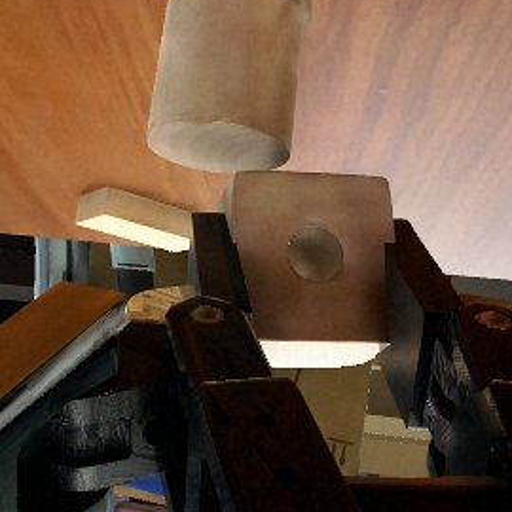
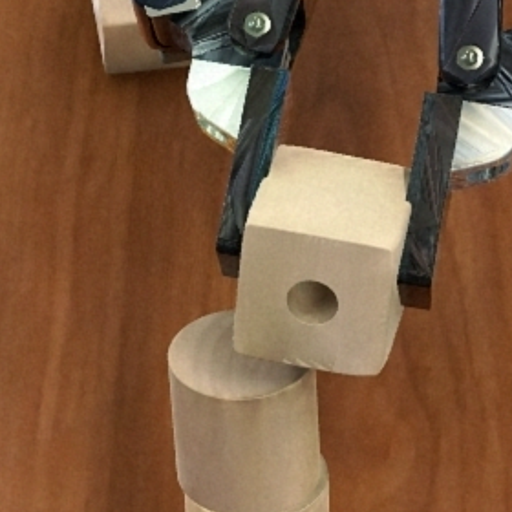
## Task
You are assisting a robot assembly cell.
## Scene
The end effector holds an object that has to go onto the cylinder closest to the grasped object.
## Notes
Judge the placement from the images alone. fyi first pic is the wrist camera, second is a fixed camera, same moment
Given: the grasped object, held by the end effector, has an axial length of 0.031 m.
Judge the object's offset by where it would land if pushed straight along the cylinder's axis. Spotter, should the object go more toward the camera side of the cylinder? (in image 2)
No

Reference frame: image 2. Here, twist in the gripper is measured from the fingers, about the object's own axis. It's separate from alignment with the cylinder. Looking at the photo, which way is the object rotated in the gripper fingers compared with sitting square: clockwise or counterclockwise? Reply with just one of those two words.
clockwise

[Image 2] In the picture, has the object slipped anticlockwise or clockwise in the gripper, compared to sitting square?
clockwise

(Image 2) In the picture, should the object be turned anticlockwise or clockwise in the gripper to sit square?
anticlockwise

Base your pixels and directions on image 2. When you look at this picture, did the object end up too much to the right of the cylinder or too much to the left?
right

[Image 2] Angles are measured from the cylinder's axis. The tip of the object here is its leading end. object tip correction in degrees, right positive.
6

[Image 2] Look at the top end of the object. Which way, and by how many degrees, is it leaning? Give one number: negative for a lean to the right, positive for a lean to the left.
-6°
